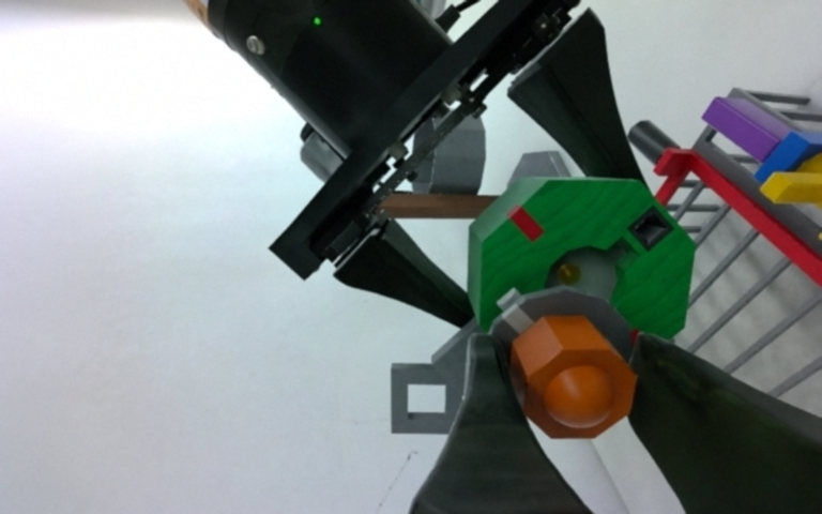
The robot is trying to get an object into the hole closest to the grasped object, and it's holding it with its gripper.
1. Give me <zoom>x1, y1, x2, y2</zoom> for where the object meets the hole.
<zoom>410, 210, 710, 510</zoom>
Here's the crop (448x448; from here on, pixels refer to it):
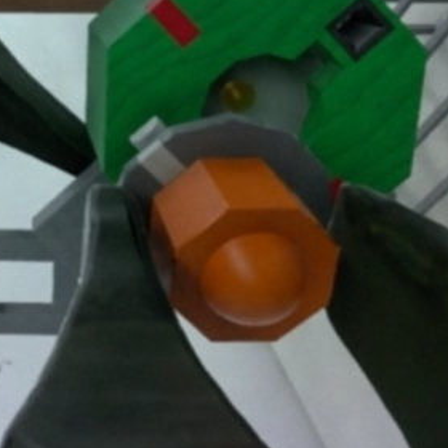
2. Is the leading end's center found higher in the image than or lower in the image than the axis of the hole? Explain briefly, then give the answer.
Leading end at [196, 179], hole at [262, 113]
Gap along the axis ≈ 7.0 mm
Pushed straight in, it lands at [188, 167]
Its miss has a component of 54.3 px toward the bottom of the picture
Scale that way ≈ 4.5 px/mm
Offset = 54.3 / 4.5 = 12.1 mm
Answer: Lower
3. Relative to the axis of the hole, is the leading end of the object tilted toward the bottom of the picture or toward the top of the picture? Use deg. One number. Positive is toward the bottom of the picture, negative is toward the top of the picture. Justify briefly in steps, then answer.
Leading end at [196, 179]
30 mm back along its center line: [249, 270]
If it were straight, that would be at [248, 245]
The difference has a component of 25.5 px toward the bottom of the picture
At about 5.74 px/mm, that's 25.5 / 5.74 = 4.4 mm
Its rear end leans asin(4.4 / 30) = 8° that way, so its leading end points toward the top of the picture
Answer: -8
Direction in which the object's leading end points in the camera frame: [0.00, -0.34, 0.94]
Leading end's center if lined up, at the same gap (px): [275, 122]
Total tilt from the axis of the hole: 9°
